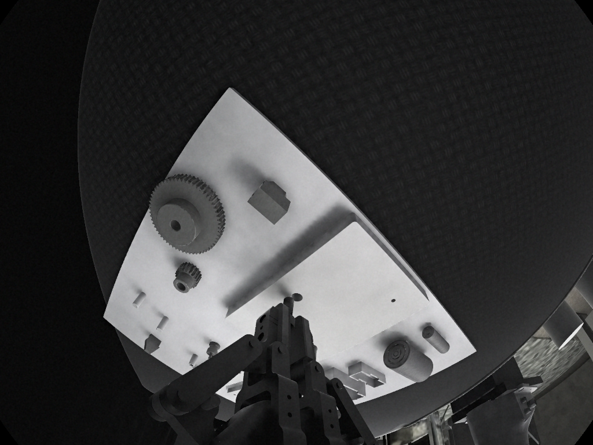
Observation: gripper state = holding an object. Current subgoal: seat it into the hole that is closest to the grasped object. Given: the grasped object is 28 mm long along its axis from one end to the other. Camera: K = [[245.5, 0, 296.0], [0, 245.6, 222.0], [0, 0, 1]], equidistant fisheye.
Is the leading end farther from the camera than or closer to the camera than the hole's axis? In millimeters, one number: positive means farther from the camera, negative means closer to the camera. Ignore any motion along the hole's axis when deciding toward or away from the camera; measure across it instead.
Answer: 0.9
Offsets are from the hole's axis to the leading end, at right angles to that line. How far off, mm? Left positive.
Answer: 5.6 mm
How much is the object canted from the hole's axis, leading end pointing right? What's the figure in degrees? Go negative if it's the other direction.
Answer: -2
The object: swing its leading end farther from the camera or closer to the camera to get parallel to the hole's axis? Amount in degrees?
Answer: Can't tell exactly from this view: probably between 9° closer and 24° farther. A closer look or another angle would help.
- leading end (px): [288, 300]
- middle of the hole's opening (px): [296, 297]
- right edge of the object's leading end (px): [294, 300]
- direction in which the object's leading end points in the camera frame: [0.07, -0.41, 0.91]
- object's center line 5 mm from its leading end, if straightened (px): [288, 304]
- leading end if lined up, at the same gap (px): [296, 300]
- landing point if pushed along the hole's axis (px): [289, 297]
